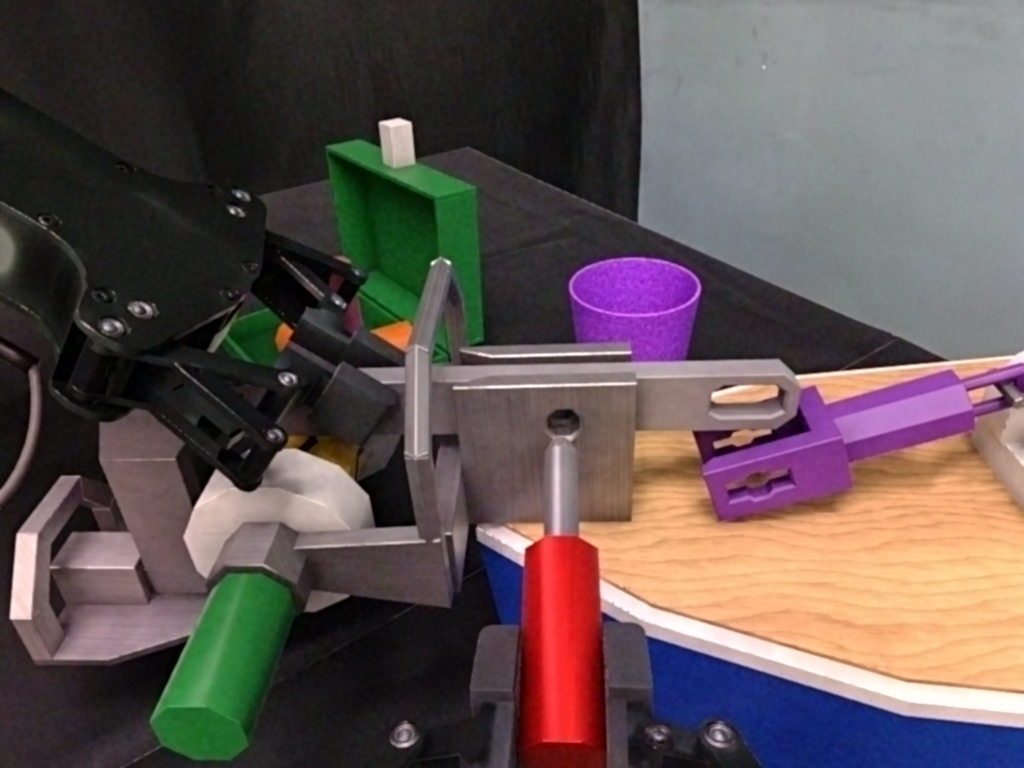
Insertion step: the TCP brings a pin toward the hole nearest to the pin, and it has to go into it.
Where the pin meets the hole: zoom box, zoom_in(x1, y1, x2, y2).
zoom_in(430, 300, 660, 530)
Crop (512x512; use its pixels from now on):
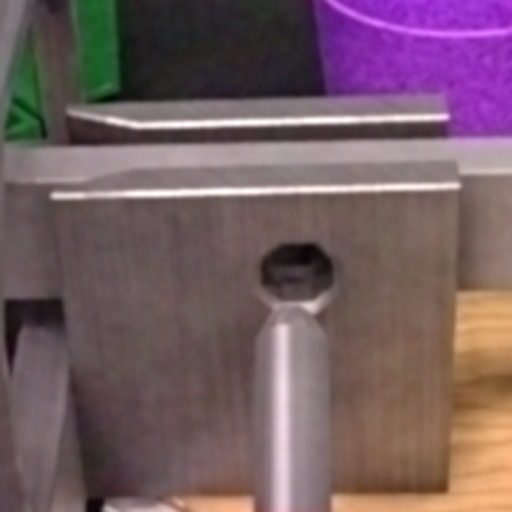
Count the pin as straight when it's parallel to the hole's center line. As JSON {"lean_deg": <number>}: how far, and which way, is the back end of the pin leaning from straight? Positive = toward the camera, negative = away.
{"lean_deg": -10}
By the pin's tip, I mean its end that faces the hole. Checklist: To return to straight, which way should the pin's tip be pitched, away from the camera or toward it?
The tip should be pitched 10° away from the camera.
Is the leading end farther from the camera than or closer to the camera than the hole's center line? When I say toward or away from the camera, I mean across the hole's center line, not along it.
closer
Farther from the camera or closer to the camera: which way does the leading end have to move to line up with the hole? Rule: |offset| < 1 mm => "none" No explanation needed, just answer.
farther
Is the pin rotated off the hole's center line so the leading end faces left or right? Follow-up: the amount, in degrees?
0°
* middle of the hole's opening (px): [297, 277]
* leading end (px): [291, 315]
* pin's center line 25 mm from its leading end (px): [292, 498]
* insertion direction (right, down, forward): [0.05, -0.56, 0.83]
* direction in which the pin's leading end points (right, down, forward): [0.04, -0.70, 0.71]
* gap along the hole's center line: 19.3 mm
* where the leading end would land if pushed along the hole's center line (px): [290, 217]
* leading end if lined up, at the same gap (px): [299, 377]
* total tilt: 10°
